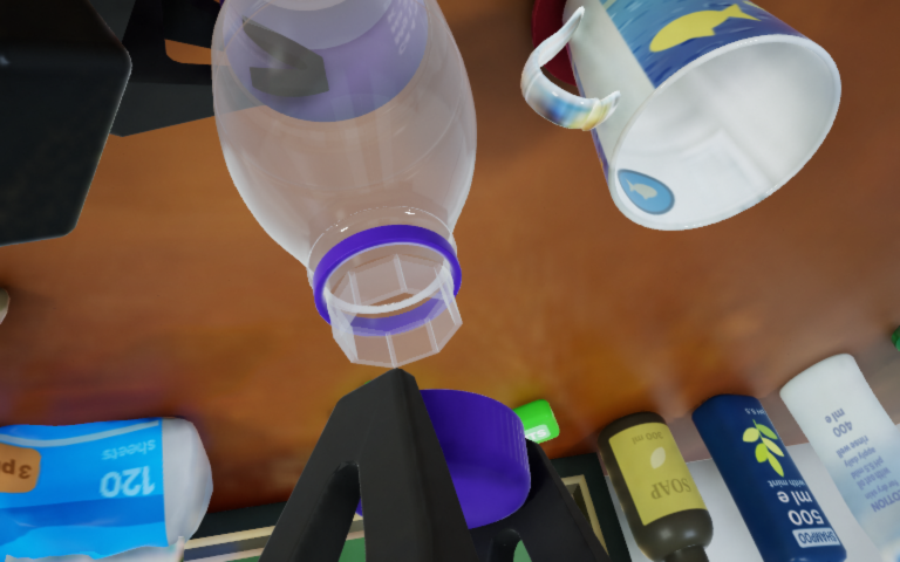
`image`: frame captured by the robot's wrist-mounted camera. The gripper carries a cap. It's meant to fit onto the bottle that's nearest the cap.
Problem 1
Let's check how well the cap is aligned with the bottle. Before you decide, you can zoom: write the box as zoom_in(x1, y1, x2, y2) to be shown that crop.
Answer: zoom_in(260, 200, 580, 520)
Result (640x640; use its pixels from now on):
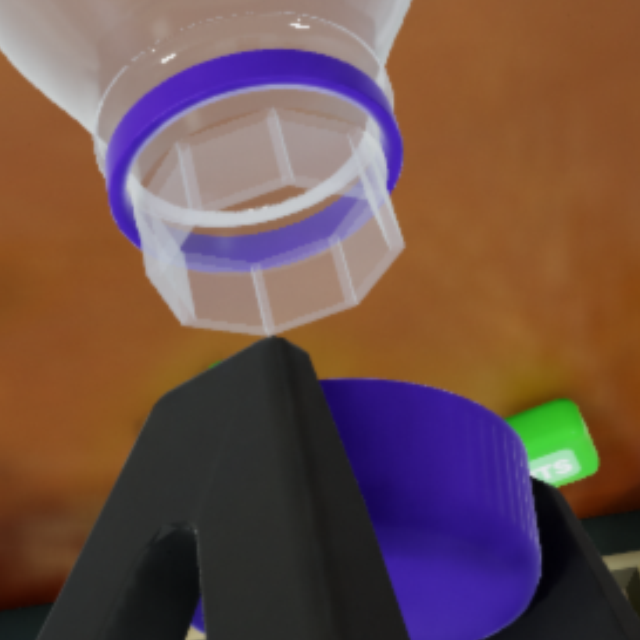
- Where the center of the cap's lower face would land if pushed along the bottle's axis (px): (298, 254)

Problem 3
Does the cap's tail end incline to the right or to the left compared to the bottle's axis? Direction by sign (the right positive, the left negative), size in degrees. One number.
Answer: -12
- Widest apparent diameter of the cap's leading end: 355 px
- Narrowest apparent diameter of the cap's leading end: 171 px
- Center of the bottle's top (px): (278, 261)
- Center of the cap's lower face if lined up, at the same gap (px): (328, 476)
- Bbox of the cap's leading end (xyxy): [173, 376, 528, 546]
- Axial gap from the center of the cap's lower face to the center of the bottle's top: 22.8 mm
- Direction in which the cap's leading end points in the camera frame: [-0.02, -0.77, 0.64]
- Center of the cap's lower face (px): (351, 469)
